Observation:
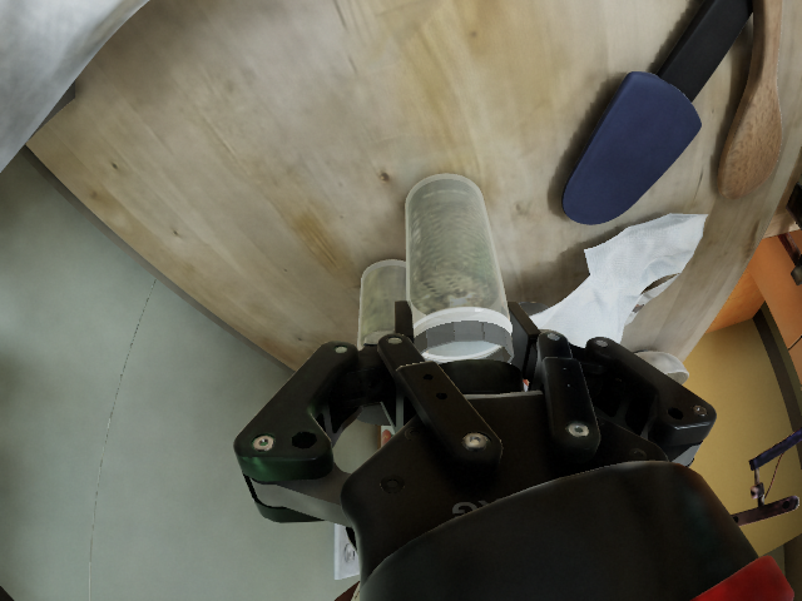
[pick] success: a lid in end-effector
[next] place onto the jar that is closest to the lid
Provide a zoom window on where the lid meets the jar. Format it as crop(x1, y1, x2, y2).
crop(370, 310, 550, 490)
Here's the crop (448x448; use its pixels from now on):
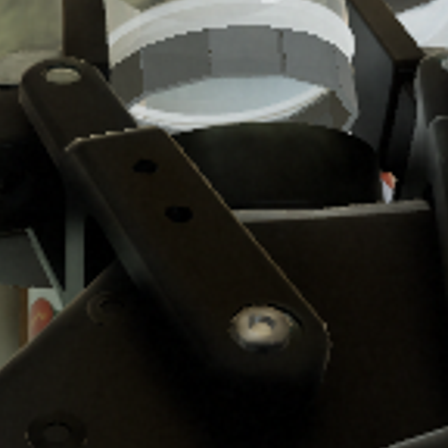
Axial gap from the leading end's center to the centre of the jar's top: 8 mm
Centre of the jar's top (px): [229, 133]
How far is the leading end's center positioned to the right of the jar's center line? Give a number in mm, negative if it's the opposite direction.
0
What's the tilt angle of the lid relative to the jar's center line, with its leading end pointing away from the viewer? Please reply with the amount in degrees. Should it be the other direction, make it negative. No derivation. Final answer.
1
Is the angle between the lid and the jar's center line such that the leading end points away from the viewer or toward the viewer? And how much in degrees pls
1° away
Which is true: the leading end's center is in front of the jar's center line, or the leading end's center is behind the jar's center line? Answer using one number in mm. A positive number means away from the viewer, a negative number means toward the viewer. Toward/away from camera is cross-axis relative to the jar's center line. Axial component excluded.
4
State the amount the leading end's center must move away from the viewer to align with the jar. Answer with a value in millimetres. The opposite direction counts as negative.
-4
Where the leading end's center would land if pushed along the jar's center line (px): [229, 142]
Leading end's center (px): [233, 186]
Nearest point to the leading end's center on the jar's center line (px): [234, 178]
